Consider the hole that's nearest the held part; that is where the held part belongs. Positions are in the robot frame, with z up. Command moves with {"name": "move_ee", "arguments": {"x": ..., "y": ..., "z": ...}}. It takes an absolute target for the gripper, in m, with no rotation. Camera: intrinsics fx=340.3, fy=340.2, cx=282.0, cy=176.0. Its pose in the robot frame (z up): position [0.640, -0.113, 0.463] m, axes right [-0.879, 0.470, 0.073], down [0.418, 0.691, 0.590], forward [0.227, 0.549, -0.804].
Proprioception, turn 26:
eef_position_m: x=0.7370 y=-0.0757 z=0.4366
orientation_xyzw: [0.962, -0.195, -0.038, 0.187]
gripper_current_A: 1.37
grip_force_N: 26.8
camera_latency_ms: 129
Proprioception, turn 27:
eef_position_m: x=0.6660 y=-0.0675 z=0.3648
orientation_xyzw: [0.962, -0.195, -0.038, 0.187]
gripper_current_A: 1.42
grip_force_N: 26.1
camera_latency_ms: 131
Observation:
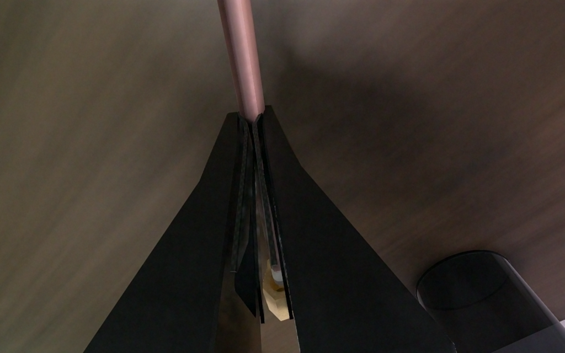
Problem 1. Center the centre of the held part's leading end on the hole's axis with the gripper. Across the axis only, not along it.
{"name": "move_ee", "arguments": {"x": 0.6666, "y": -0.0679, "z": 0.3646}}
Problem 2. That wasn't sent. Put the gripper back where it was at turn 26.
{"name": "move_ee", "arguments": {"x": 0.7370, "y": -0.0757, "z": 0.4366}}
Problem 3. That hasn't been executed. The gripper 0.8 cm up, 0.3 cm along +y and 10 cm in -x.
{"name": "move_ee", "arguments": {"x": 0.5660, "y": -0.0645, "z": 0.3728}}
